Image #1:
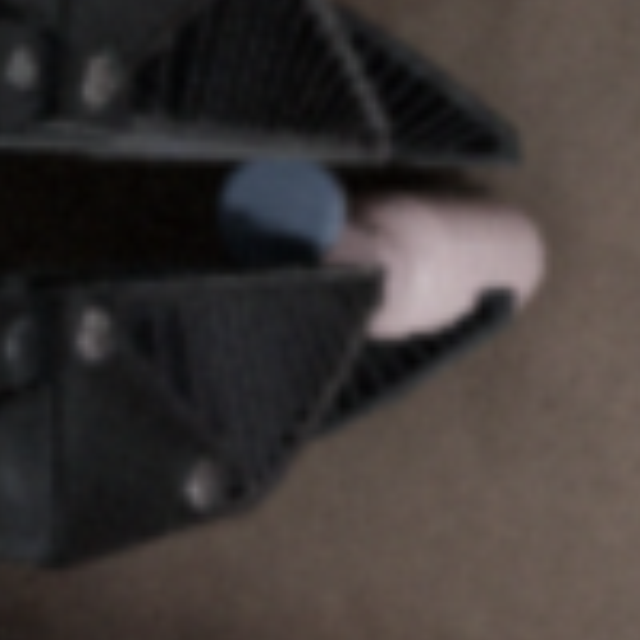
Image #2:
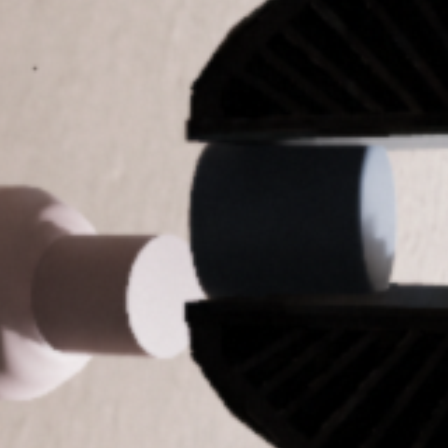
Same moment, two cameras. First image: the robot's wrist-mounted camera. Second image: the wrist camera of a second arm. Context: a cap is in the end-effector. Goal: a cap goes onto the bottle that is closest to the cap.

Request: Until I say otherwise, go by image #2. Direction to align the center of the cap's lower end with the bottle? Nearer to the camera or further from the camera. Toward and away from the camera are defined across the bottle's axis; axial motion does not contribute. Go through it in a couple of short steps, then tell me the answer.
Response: Image #2: leading end at (214,220), bottle at (167,296)
Image #1: leading end at (288,213), bottle at (340,267)
Let g be the gap along the axis, d the offset away from image #2's camera, and s the offset downward in image #2
s ≈ -6.9 mm
In image #2 it looks 3.8 mm out along the axis: 0.79 g + 0.61 d + 0.02 s = 3.8
In image #1 it looks 6.5 mm out along the axis: 0.37 g - 0.92 d + 0.12 s = 6.5
Solving: g = 8.5 mm, d = -4.5 mm
So: Further
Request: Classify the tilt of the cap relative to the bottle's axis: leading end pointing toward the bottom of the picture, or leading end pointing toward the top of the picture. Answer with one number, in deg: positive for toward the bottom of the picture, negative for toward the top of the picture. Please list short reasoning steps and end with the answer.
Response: Leading end at (214,220)
10 mm back along its center line: (324,220)
If it were straight, that would be at (309,220)
The difference has a component of 1.4 px toward the top of the picture
At about 11.5 px/mm, that's 1.4 / 11.5 = 0.1 mm
Its rear end leans asin(0.1 / 10) = 1° that way, so its leading end points toward the bottom of the picture
So: 1
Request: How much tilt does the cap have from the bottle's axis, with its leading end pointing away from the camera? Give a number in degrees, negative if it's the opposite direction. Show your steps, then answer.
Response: If it were straight, the cap would be seen about 54° from end-on
It's seen about 71° from end-on
Its rear end leans 71 - 54 = 17° further from the camera, so its leading end points nearer to the camera
So: -17
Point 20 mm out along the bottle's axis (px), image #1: (281,271)
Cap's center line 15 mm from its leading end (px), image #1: (275,212)
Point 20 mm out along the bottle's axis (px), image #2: (352,300)
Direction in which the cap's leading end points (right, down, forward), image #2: [-0.99, 0.01, 0.13]
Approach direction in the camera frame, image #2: [-0.91, 0.00, 0.42]
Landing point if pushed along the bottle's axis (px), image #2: (137,220)
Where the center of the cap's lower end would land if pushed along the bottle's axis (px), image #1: (313,213)
